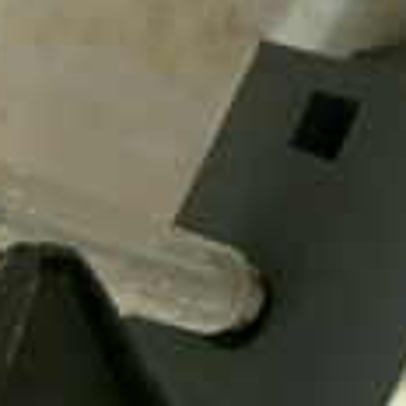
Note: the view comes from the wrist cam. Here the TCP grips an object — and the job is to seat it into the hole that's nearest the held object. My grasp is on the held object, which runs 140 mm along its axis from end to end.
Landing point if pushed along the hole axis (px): (257, 303)
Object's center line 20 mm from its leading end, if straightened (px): (155, 266)
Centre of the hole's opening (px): (236, 307)
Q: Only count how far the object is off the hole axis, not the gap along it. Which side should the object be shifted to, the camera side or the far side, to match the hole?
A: The far side, 4.1 mm.
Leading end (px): (237, 296)
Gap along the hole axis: 5.6 mm
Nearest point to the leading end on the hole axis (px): (215, 300)
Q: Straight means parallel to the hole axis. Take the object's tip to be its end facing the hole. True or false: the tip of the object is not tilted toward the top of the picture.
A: False
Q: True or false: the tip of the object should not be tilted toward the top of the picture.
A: True
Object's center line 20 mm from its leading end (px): (156, 270)
